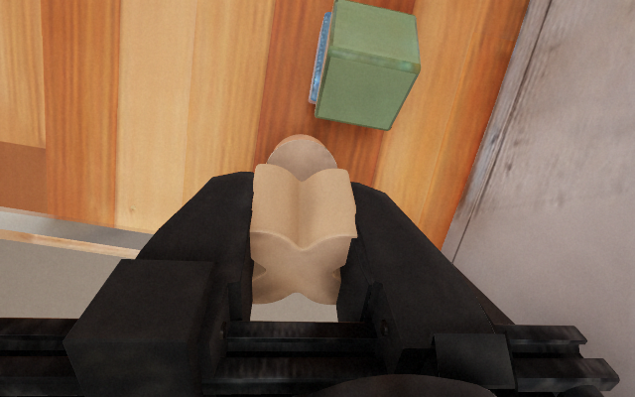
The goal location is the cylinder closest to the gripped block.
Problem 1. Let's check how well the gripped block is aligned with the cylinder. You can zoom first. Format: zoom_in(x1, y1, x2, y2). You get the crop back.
zoom_in(180, 110, 410, 340)
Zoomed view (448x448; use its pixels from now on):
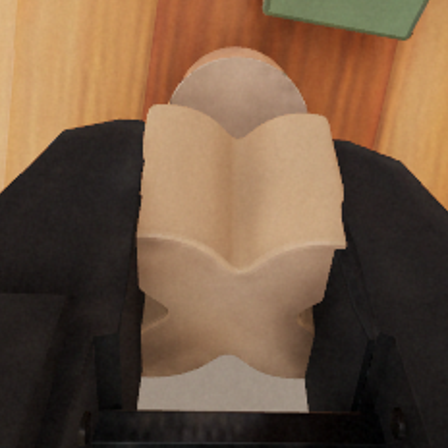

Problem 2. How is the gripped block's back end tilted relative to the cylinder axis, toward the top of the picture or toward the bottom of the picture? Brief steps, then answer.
Leading end at [233, 179]
20 mm back along its center line: [233, 283]
If it were straight, that would be at [235, 227]
The difference has a component of 60.8 px toward the bottom of the picture
At about 7.95 px/mm, that's 60.8 / 7.95 = 7.6 mm
Its back end leans asin(7.6 / 20) = 22° that way, so its leading end points toward the top of the picture
Answer: down

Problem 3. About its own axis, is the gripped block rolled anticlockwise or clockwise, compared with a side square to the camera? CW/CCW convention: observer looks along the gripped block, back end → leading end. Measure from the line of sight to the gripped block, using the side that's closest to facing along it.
clockwise

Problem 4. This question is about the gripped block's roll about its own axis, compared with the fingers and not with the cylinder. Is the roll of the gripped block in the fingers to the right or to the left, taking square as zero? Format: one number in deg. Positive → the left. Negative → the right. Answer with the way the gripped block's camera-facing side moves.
0

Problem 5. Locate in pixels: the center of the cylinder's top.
[237, 130]

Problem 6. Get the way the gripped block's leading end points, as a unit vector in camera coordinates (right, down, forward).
[-0.05, -0.61, 0.79]

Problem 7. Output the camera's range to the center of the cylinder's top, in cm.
12.2 cm

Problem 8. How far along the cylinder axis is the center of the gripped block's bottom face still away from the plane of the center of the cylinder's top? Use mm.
Can't tell exactly when looking along the axis: roughly 32 to 45 mm. A side view would settle it.

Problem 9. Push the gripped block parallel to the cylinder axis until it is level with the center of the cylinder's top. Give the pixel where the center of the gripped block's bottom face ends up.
[232, 133]

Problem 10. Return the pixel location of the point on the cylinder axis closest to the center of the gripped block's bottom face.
[241, 175]
